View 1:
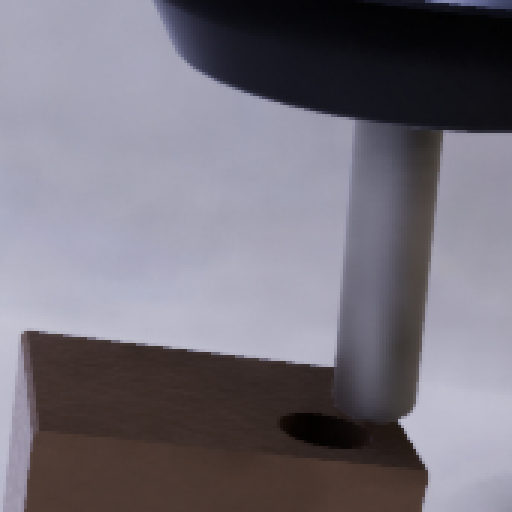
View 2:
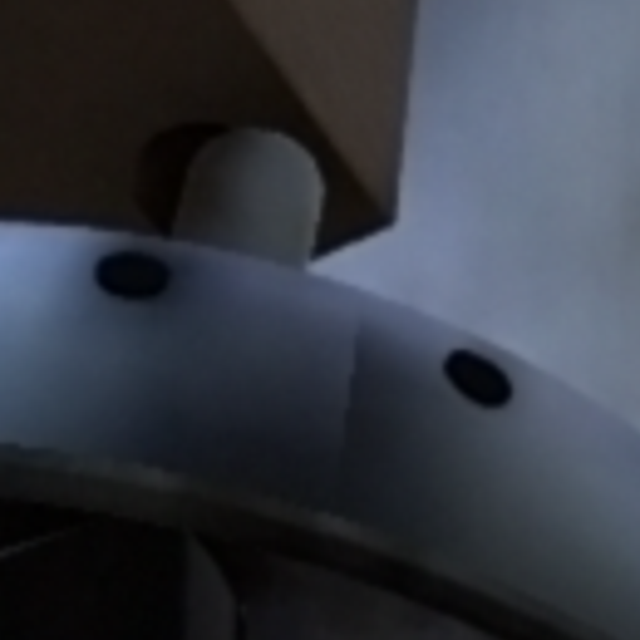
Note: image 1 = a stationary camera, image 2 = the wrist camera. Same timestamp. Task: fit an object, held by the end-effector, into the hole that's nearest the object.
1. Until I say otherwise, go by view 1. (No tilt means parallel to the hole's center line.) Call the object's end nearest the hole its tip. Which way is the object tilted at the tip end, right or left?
Right
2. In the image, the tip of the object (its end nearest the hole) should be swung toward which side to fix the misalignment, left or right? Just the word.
left
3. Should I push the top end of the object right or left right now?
Right
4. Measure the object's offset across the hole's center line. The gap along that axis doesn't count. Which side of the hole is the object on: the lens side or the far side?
the far side
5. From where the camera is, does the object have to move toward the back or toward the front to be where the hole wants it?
front
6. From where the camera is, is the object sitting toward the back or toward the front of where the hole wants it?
back
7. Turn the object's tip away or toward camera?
toward
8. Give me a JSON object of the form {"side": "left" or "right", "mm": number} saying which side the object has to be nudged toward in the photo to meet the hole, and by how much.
{"side": "left", "mm": 4.0}
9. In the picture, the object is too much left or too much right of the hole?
Too much right
